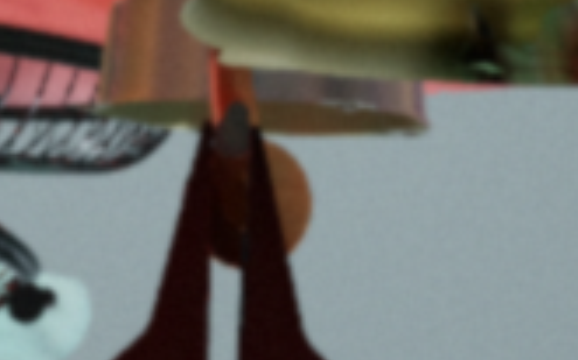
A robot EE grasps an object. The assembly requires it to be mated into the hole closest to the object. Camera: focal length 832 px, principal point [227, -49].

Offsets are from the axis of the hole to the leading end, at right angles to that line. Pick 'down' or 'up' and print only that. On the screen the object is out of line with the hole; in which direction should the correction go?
down

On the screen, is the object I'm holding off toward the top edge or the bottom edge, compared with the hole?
top

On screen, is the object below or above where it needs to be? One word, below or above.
above

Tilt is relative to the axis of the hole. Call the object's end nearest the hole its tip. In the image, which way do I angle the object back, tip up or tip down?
Tip up

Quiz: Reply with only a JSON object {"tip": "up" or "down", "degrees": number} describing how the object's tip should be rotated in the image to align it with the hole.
{"tip": "up", "degrees": 7}

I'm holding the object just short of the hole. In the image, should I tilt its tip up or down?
Up

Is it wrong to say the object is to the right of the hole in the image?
Yes
